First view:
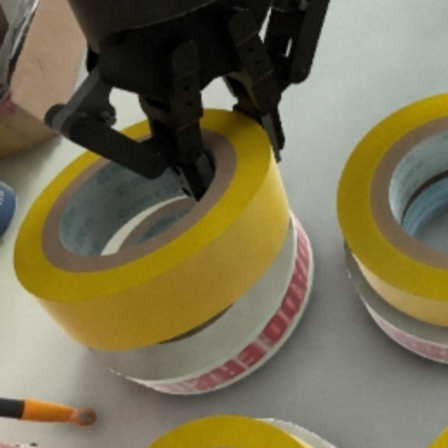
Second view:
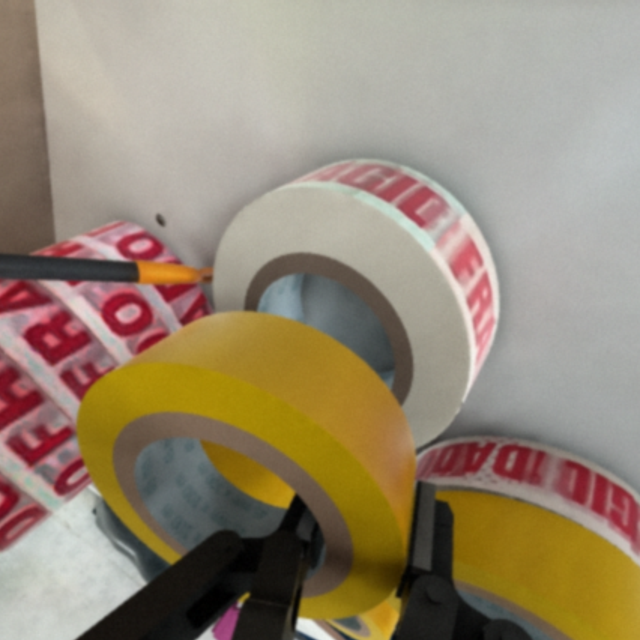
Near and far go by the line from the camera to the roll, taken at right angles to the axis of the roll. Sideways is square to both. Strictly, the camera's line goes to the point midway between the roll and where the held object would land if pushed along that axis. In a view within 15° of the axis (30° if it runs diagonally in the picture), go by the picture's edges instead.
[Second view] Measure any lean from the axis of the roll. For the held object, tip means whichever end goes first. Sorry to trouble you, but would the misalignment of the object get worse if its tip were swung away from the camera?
Yes
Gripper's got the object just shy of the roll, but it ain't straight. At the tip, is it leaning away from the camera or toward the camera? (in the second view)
Away
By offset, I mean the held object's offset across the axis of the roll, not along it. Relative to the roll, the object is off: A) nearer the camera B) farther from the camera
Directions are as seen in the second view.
B
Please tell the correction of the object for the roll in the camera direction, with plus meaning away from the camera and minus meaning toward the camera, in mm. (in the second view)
-15 mm
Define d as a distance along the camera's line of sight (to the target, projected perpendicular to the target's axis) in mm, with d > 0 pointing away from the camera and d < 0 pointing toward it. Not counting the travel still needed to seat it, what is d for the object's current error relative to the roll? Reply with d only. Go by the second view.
15
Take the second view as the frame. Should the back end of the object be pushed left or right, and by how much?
Left, 5.8°
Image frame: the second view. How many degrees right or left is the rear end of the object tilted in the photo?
5.8° right.
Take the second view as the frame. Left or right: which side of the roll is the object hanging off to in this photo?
right
